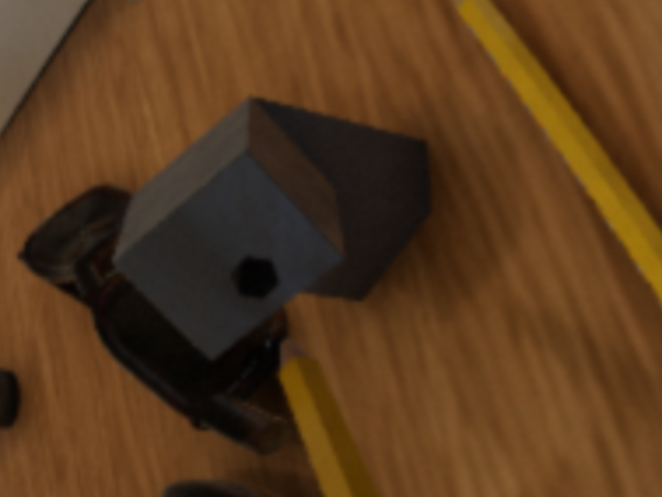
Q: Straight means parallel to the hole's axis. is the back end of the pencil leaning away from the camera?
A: no

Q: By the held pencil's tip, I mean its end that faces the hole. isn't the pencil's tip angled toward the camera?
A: no

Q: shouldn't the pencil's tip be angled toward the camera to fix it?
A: yes

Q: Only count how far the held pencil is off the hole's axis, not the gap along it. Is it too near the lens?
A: No

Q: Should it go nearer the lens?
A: Yes

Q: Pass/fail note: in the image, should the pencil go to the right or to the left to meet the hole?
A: To the left

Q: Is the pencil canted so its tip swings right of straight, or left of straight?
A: Left
